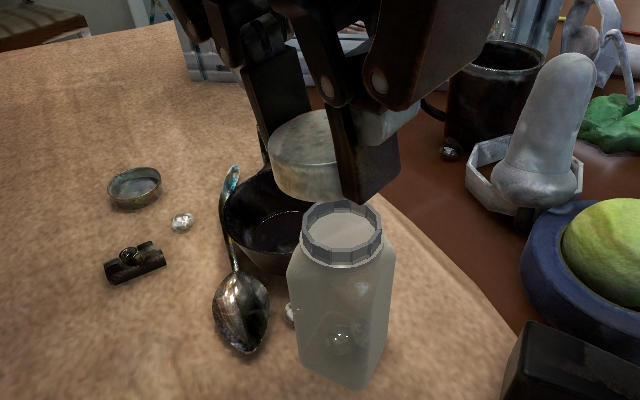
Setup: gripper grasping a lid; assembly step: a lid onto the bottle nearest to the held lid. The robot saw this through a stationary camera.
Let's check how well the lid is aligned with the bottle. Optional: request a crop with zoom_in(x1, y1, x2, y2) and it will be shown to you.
zoom_in(230, 90, 440, 300)
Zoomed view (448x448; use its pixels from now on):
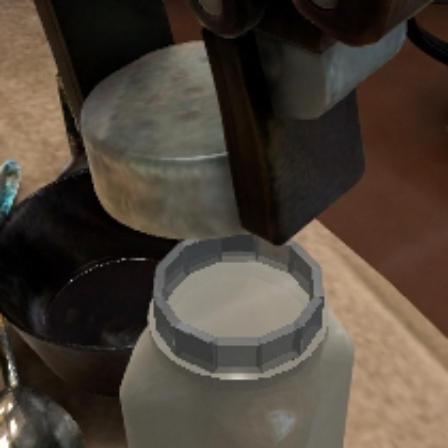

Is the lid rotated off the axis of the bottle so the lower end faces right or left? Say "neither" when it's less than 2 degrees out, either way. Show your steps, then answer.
Lower end at (210, 171)
10 mm back along its center line: (203, 122)
If it were straight, that would be at (208, 123)
The difference has a component of 5.1 px left
At about 5.92 px/mm, that's 5.1 / 5.92 = 0.9 mm
Its tail end leans asin(0.9 / 10) = 5° that way, so its lower end points right
=> Right

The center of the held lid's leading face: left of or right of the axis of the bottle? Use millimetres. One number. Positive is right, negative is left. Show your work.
Lower end at (210, 171), bottle at (237, 281)
Gap along the axis ≈ 32.7 mm
Pushed straight on, it lands at (215, 302)
Its miss has a component of 22.6 px left
Scale that way ≈ 4.94 px/mm
Offset = 22.6 / 4.94 = 4.6 mm
=> -4.6

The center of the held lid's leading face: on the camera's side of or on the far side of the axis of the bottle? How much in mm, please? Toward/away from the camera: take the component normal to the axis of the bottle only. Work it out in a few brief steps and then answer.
Lower end at (210, 171), bottle at (237, 281)
Gap along the axis ≈ 32.7 mm
Pushed straight on, it lands at (215, 302)
Its miss has a component of 20.7 px towards the camera
Scale that way ≈ 3.46 px/mm
Offset = 20.7 / 3.46 = 6.0 mm
=> 6.0 mm to the camera's side

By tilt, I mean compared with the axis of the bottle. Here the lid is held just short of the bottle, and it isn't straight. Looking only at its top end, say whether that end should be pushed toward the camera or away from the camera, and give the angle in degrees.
Toward the camera, 2°

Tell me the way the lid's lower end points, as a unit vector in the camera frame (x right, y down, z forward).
[0.13, 0.78, 0.61]

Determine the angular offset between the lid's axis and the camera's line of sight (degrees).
56
